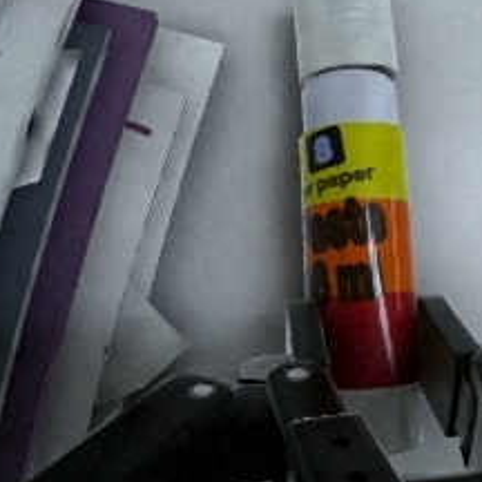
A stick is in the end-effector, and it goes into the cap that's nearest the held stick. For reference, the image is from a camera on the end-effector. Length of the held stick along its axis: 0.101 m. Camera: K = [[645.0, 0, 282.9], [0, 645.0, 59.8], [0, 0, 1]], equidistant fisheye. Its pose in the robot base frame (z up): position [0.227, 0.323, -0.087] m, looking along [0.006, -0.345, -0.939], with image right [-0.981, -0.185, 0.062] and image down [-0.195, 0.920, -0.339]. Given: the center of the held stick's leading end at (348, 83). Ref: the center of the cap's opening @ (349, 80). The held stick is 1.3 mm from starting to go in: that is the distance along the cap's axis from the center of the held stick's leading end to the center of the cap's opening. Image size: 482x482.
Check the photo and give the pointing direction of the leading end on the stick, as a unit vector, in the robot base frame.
[0.21, -0.98, -0.05]
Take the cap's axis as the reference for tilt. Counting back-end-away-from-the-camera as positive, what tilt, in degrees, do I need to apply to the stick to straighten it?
3 degrees
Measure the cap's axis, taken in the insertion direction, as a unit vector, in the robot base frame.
[0.25, -0.97, 0.00]
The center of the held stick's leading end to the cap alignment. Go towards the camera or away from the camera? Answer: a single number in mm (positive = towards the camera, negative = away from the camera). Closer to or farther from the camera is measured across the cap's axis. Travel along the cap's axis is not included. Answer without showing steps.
-1.5
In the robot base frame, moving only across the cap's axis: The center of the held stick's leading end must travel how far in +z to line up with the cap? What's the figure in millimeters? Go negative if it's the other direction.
-1.4
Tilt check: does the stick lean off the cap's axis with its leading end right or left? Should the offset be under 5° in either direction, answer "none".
none
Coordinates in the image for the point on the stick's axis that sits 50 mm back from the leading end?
(358, 258)
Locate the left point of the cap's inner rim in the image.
(303, 85)
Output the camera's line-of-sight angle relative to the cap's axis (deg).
73°
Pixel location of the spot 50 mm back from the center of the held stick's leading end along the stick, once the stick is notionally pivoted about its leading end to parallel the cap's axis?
(363, 258)
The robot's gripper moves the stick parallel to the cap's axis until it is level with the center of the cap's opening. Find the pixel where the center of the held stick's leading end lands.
(347, 79)
